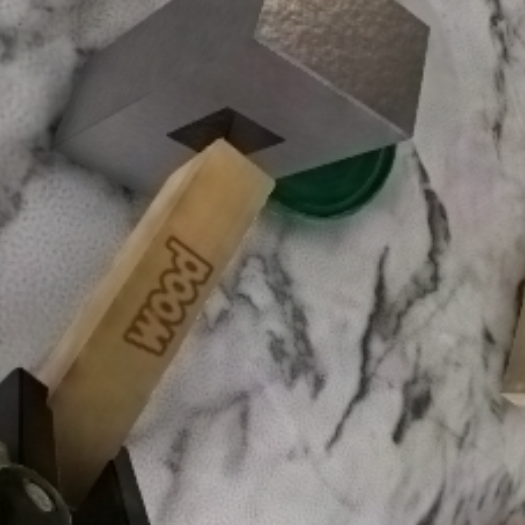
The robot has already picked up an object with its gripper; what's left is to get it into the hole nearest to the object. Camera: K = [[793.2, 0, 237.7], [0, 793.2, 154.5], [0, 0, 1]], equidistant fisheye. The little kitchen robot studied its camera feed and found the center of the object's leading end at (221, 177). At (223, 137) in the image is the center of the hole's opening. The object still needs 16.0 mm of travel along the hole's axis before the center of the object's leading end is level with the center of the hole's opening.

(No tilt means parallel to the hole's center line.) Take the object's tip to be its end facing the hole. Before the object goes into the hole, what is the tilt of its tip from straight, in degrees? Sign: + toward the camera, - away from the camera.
-8.8°
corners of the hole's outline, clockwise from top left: (164, 134), (228, 106), (287, 140), (219, 164)
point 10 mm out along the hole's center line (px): (212, 175)
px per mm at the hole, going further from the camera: 1.8
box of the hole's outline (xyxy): [164, 106, 287, 164]
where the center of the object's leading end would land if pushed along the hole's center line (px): (240, 112)
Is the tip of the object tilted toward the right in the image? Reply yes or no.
yes
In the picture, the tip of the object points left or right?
right
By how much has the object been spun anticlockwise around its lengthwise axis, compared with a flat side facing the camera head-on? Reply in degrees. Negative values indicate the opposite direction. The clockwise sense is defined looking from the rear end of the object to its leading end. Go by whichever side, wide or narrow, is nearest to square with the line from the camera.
-12.7
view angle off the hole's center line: 65.1°
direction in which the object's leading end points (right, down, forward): [0.45, -0.72, 0.53]
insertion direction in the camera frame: [0.25, -0.88, 0.41]
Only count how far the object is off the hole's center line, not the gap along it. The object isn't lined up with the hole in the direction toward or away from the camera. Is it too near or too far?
Too near
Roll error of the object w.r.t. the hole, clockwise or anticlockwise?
anticlockwise
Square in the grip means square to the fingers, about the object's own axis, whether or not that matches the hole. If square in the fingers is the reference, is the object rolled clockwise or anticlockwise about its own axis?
anticlockwise
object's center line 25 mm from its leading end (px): (162, 270)
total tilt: 16.5°
